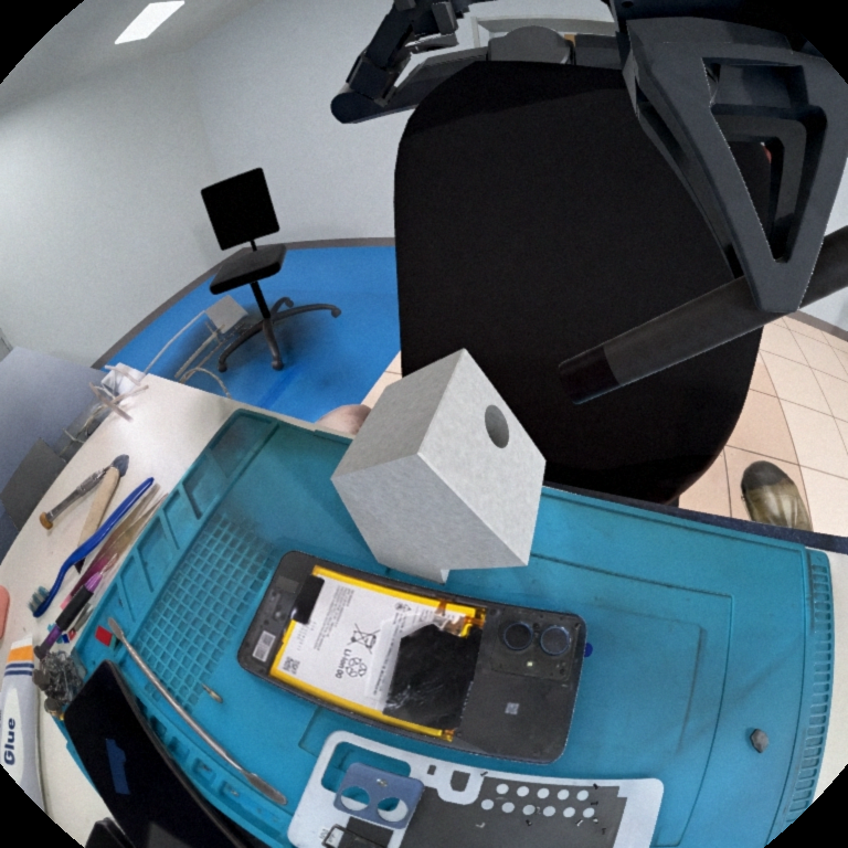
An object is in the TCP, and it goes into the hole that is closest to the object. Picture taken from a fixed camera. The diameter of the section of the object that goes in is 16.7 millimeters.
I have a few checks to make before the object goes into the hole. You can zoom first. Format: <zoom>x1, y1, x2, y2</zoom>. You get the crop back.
<zoom>480, 220, 810, 550</zoom>
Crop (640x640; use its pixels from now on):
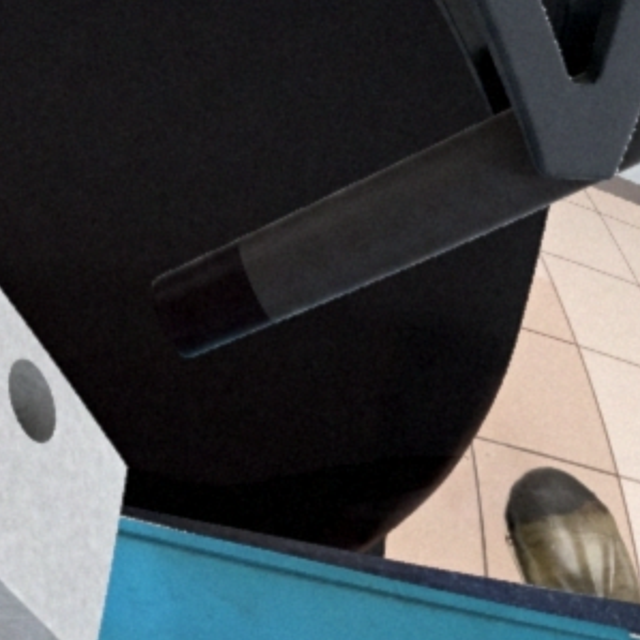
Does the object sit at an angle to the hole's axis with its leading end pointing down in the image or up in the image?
down
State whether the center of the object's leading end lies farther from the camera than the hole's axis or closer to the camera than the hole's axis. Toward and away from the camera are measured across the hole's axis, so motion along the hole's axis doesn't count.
farther
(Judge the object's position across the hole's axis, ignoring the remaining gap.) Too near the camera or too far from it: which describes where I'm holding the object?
Too far from it.
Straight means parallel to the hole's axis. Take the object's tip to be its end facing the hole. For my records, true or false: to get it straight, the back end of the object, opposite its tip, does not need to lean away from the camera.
False
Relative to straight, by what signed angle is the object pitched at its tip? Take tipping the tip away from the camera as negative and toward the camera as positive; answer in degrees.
-2°
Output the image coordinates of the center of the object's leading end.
(170, 318)
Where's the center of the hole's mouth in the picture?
(33, 400)
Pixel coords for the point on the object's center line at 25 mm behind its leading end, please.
(286, 267)
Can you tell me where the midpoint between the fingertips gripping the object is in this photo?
(557, 167)
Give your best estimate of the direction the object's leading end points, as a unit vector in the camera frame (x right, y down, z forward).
[-0.68, 0.32, 0.66]
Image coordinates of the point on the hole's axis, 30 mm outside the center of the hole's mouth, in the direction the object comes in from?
(169, 357)
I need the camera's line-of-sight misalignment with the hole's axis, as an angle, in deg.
61
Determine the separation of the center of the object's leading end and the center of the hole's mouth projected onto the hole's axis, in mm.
30
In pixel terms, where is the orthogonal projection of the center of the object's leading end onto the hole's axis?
(169, 357)
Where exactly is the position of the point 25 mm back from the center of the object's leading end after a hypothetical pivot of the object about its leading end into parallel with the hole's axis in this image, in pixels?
(290, 277)
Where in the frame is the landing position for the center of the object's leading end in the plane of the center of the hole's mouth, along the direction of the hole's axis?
(42, 362)
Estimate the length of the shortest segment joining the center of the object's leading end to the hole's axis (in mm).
11
